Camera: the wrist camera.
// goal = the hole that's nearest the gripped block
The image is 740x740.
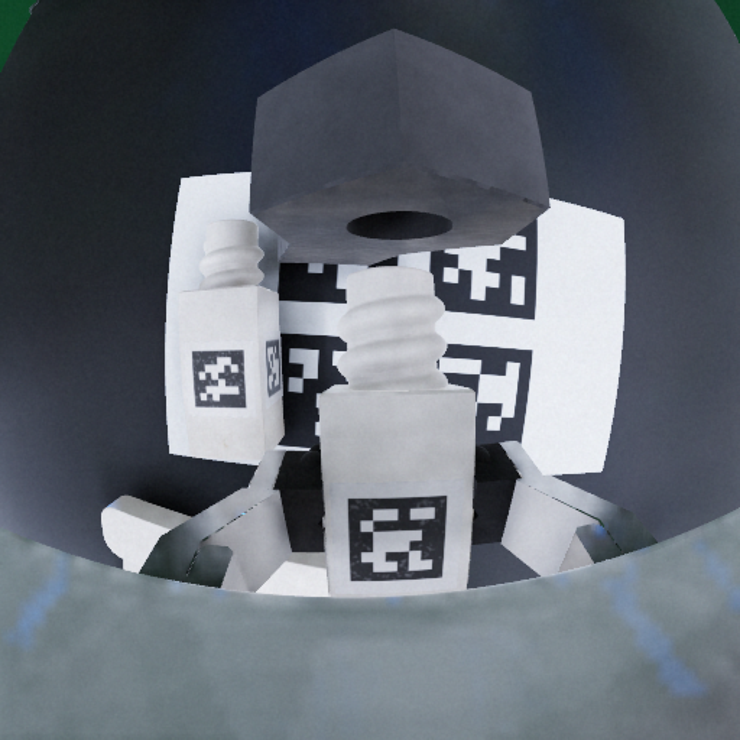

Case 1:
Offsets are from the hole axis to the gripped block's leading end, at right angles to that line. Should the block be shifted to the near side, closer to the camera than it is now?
No

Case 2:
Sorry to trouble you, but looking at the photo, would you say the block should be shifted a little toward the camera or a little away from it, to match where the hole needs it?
away

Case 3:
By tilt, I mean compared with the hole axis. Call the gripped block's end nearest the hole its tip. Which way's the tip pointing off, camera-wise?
Away from the camera.
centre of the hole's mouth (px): [399, 227]
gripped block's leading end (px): [389, 277]
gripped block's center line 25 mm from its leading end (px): [392, 385]
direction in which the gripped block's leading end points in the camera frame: [-0.02, -1.00, -0.01]
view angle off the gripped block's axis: 76°
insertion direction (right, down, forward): [-0.02, -0.99, -0.12]
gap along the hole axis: 12.9 mm
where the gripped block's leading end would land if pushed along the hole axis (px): [388, 223]
